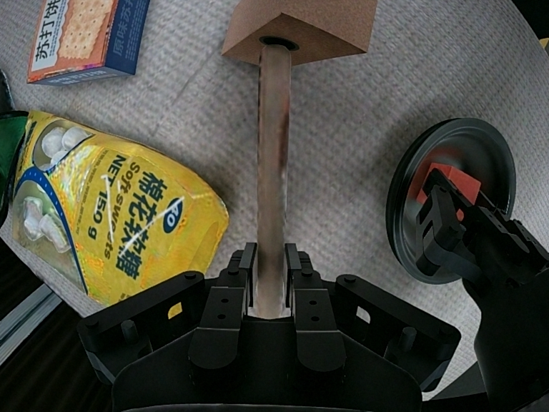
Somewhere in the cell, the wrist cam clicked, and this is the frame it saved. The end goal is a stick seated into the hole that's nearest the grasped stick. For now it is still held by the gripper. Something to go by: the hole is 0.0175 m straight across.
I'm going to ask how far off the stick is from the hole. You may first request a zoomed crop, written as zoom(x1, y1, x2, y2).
zoom(210, 10, 350, 150)
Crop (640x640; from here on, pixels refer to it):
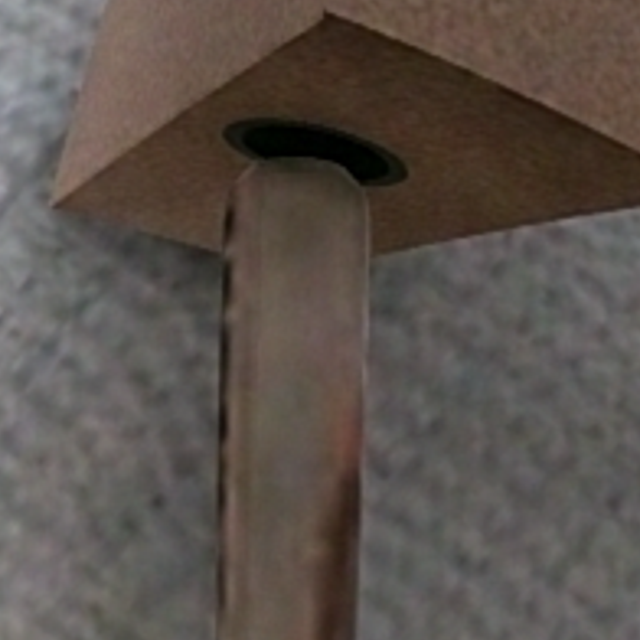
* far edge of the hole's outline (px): [309, 173]
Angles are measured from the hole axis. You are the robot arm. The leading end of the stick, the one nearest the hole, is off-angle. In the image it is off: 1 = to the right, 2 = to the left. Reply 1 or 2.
2
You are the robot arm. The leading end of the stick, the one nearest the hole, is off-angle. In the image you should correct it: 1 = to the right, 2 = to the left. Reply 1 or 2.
1
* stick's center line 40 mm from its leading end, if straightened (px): [217, 496]
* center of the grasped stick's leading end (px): [297, 171]
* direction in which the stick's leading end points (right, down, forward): [0.02, -0.96, -0.27]
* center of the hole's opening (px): [315, 153]
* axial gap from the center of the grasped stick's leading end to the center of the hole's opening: 0.002 m
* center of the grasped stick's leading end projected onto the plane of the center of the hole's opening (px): [302, 153]
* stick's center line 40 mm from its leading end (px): [289, 504]
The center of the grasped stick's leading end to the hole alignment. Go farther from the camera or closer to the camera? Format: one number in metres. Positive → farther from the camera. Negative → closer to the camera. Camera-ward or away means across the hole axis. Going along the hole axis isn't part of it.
-0.001
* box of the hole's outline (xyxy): [240, 125, 389, 180]
